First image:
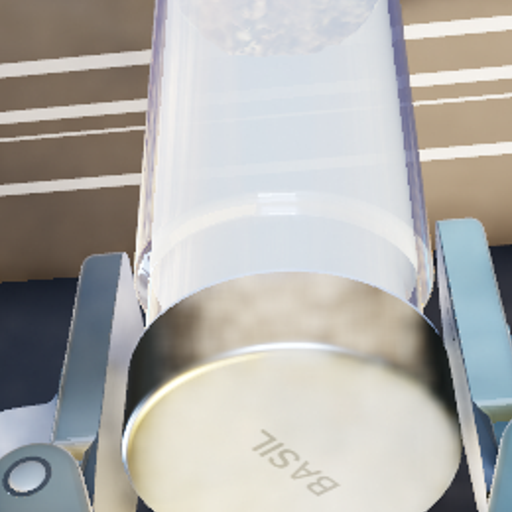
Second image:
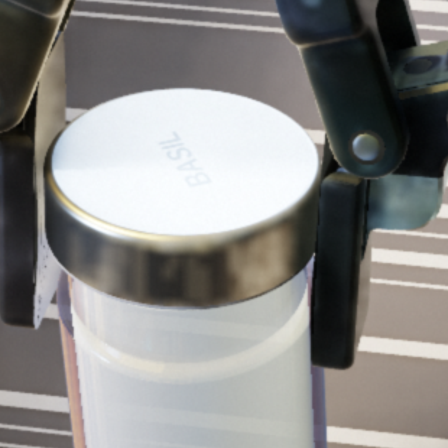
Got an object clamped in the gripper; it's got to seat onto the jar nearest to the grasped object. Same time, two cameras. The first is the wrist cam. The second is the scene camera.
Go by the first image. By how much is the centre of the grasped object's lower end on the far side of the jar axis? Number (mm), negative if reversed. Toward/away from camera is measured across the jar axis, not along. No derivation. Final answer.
1.8
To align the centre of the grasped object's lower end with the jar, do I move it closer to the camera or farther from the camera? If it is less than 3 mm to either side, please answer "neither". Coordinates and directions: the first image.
neither
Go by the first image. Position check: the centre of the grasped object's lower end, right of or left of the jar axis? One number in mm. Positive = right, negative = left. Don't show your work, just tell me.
0.4
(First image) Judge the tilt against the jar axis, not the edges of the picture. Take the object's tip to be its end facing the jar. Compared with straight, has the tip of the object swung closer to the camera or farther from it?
farther
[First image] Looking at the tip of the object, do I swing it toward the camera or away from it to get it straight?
Toward
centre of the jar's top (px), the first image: [283, 296]
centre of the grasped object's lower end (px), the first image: [288, 379]
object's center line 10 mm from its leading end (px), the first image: [290, 438]
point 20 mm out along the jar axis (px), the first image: [286, 420]
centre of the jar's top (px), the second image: [187, 278]
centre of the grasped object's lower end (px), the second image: [182, 230]
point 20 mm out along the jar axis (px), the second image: [180, 189]
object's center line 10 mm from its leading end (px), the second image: [182, 179]
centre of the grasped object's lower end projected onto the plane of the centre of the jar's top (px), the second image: [186, 285]
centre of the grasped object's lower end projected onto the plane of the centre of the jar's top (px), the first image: [286, 303]
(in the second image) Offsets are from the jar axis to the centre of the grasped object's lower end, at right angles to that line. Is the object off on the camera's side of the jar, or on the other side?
the camera's side
